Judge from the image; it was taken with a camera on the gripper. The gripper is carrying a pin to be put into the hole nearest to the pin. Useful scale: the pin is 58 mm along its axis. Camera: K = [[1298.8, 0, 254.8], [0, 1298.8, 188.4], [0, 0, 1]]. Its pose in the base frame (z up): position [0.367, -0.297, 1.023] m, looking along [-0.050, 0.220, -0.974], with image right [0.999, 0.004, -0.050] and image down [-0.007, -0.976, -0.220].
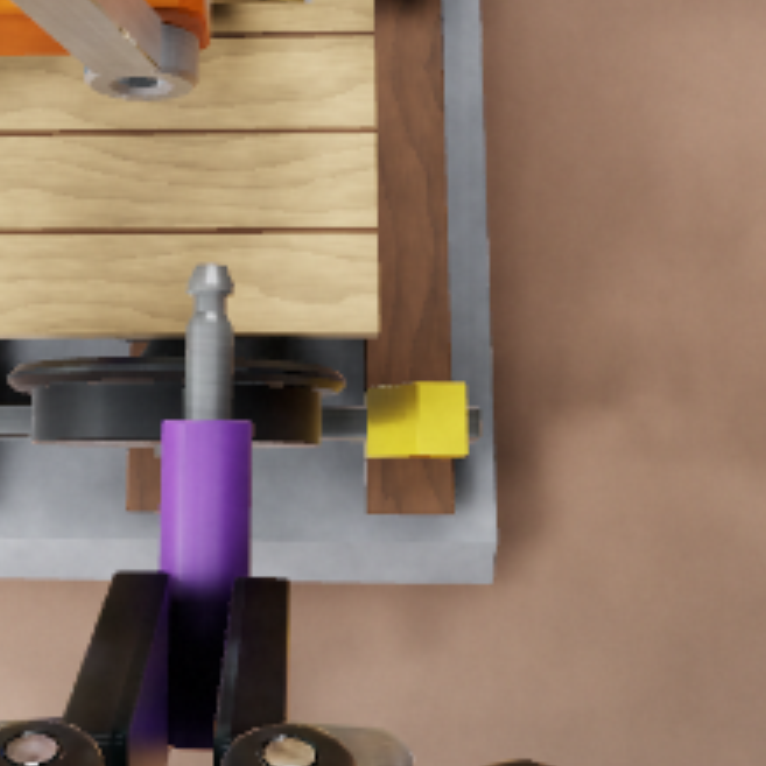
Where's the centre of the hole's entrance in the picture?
x=140, y=86
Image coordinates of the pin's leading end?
x=210, y=265
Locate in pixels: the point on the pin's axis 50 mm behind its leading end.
x=203, y=673
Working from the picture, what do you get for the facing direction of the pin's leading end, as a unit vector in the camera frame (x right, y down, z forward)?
[0.01, -0.98, 0.19]
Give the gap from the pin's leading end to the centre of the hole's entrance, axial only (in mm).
23 mm
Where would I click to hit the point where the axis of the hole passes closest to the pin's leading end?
x=137, y=262
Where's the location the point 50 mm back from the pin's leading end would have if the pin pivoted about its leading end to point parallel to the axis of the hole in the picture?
x=206, y=674
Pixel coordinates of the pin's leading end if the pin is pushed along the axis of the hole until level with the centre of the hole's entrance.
x=212, y=91
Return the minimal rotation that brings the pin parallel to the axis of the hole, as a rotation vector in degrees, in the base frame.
[-1, 0, 1]
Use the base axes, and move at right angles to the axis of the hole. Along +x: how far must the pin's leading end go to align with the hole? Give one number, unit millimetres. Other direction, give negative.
-9
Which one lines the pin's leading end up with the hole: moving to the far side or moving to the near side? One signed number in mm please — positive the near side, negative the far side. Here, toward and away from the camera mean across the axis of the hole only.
2
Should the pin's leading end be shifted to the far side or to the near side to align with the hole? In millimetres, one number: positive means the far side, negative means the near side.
-2
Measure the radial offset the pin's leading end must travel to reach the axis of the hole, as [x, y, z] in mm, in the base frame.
[-9.2, 0.0, 3.0]
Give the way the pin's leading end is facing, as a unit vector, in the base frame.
[0.01, 1.00, 0.03]
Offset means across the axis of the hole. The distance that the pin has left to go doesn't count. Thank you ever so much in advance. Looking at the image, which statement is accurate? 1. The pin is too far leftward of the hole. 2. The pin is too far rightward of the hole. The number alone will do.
2
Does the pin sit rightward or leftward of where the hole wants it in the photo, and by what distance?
Rightward, 9 mm
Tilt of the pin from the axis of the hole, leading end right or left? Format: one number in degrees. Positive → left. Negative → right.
0
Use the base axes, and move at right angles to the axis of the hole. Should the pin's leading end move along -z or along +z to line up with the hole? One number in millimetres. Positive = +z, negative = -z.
3
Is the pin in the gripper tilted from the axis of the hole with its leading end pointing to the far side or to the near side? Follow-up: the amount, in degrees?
Near side, 1°
